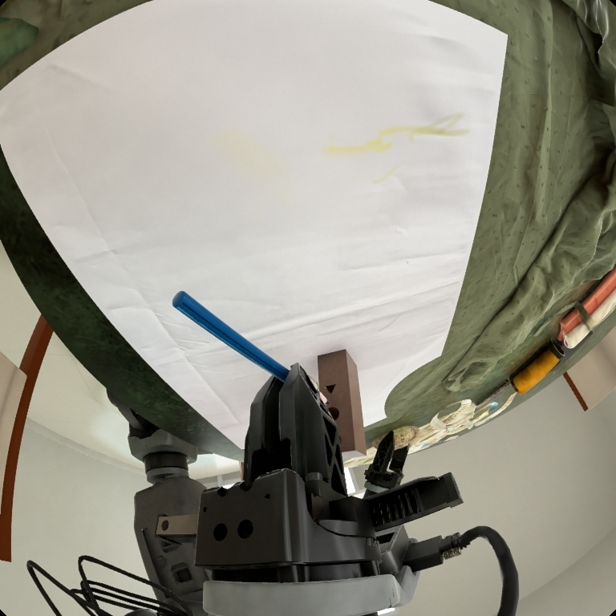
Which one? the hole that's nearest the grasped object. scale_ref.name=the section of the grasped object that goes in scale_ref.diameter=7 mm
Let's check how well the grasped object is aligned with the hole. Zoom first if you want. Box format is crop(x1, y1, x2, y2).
crop(280, 380, 380, 480)
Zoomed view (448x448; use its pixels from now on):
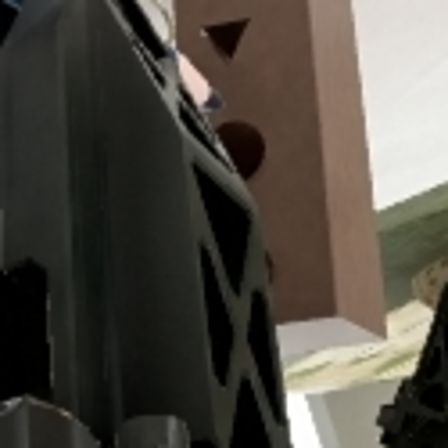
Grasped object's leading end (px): (218,106)
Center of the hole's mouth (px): (233,152)
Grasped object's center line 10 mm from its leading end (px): (191,88)
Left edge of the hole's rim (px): (202,156)
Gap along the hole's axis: 14.3 mm
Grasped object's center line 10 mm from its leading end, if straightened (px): (195,86)
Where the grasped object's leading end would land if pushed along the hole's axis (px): (248,131)
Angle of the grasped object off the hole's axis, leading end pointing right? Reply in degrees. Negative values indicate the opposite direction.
4
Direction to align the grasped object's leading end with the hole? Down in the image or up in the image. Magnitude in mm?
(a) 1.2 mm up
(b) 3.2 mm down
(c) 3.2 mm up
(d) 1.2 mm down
b
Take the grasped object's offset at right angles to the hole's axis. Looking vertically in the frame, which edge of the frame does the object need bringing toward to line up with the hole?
The bottom edge
